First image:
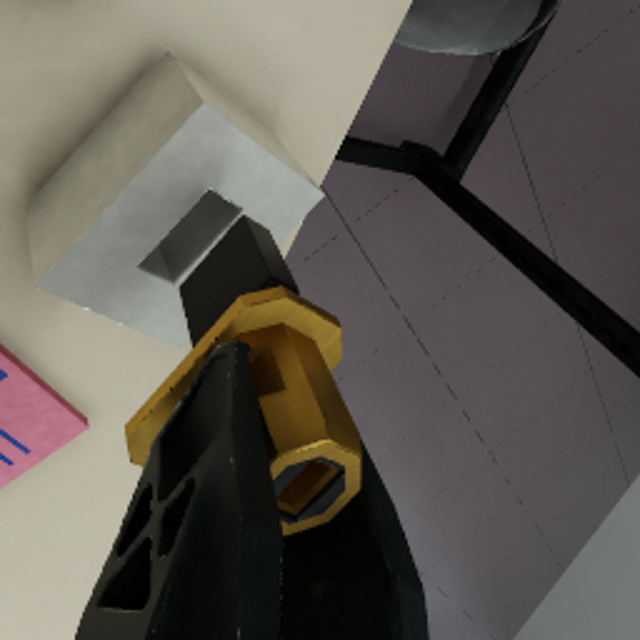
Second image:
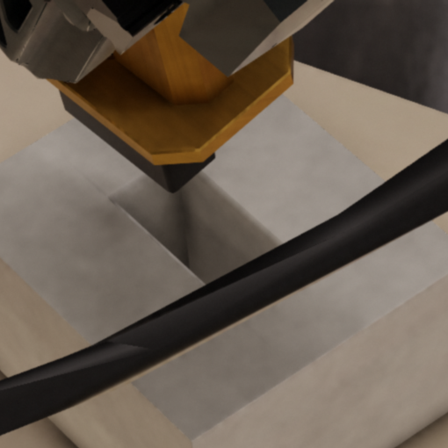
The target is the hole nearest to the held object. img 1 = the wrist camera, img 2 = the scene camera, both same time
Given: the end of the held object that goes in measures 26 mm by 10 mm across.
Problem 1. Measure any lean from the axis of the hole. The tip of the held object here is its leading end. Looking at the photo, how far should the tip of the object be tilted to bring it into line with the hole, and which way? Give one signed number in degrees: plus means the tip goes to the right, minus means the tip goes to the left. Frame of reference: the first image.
-6°
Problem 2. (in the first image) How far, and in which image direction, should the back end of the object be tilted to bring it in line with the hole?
6° to the right
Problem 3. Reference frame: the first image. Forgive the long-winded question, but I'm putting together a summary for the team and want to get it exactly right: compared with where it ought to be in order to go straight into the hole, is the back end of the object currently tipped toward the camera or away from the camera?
Toward
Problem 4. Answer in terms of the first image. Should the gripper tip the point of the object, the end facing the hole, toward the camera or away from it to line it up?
Toward the camera
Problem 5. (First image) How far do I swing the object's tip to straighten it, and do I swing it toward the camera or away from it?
7°, toward the camera
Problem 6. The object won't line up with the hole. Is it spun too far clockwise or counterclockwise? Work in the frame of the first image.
It's spun 4° too far counterclockwise.
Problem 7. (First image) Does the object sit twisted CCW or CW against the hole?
It sits twisted 4° CCW.
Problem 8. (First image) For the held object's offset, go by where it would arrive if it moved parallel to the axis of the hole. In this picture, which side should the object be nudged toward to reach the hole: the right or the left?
It should be nudged toward the left.
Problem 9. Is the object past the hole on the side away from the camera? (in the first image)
No
